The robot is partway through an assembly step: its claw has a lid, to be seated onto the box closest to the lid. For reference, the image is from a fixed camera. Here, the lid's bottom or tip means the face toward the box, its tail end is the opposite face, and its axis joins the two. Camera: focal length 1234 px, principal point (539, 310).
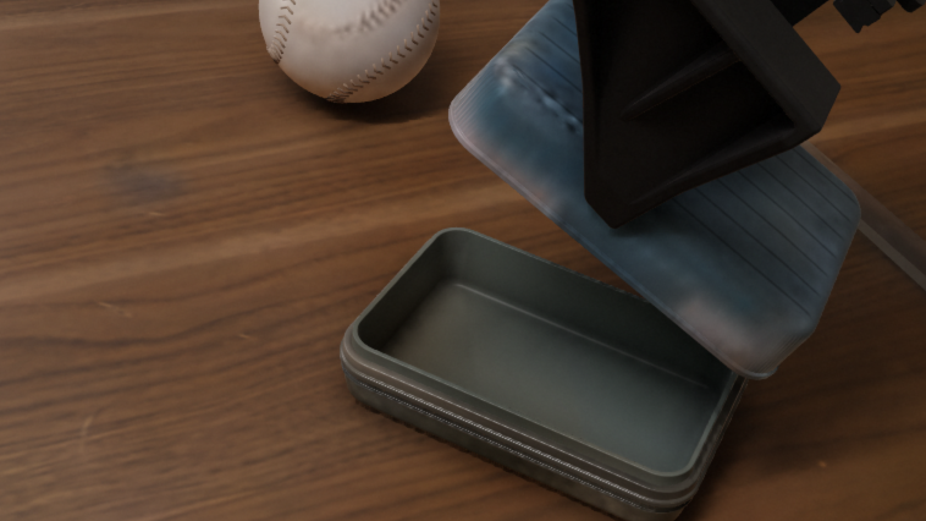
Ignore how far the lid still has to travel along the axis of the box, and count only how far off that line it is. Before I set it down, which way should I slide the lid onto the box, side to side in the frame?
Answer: Left

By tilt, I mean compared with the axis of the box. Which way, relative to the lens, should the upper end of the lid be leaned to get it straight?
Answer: Away from the lens

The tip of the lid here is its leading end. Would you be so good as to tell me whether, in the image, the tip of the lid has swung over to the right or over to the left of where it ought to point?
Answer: It has swung 23° over to the left.

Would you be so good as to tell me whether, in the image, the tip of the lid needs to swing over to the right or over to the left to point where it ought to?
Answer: It needs to swing 23° over to the right.

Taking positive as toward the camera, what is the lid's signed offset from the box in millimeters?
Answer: -11.6 mm

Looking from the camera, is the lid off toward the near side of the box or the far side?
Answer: Far side
